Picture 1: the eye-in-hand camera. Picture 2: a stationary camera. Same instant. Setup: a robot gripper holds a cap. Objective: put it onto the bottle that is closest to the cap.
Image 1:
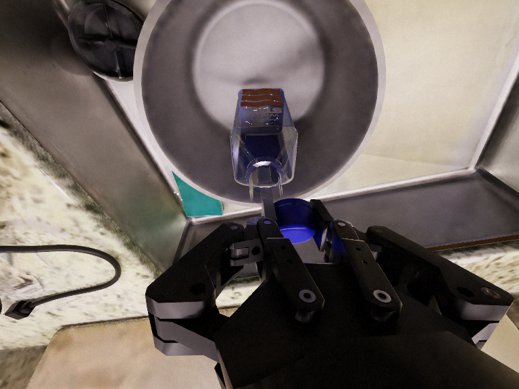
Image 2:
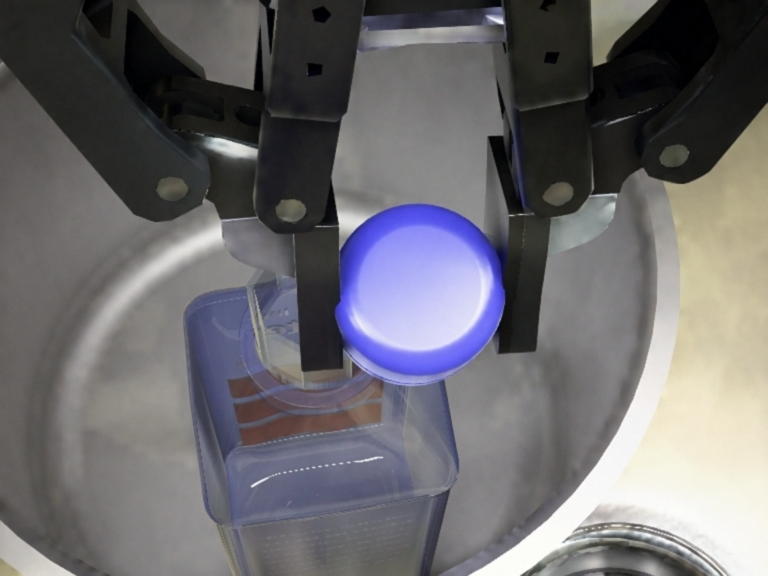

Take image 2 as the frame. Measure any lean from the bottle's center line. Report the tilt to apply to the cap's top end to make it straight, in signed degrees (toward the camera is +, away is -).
-17.2°

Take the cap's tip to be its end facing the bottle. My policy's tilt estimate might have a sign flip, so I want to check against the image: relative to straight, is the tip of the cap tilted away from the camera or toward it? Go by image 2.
The tip is tilted away from the camera.

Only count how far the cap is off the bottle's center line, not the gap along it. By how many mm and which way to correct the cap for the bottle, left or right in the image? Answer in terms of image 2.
19.5 mm left

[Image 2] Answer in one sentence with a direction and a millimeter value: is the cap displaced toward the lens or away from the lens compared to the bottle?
It is displaced 5.4 mm toward the lens.
